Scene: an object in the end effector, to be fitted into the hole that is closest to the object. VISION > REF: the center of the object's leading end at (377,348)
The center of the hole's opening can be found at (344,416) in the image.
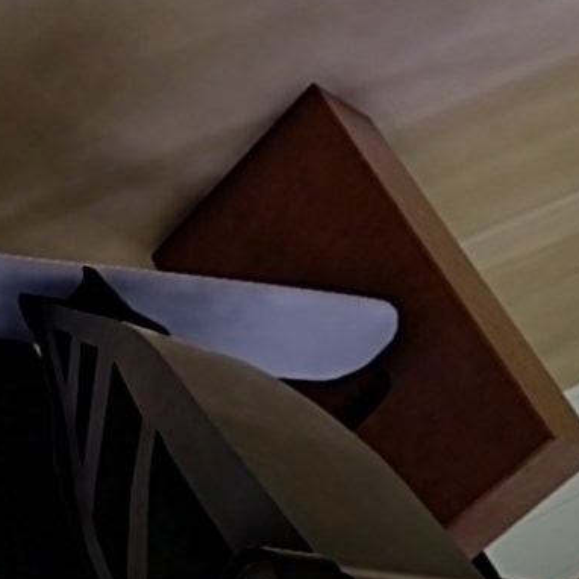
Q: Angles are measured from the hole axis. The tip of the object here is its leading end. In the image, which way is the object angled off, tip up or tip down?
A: Tip up
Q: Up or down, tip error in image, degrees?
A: Up 5°
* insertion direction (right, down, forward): [0.52, 0.18, 0.84]
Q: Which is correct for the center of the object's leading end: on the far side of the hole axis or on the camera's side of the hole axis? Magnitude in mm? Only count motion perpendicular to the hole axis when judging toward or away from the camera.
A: camera's side, 4.9 mm
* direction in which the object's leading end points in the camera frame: [0.48, 0.08, 0.87]
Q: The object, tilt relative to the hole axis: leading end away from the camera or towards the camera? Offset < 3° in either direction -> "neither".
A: away
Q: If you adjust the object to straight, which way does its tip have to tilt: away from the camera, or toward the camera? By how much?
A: Toward the camera, 4 degrees
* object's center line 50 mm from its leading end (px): (188,318)
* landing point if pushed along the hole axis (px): (384,350)
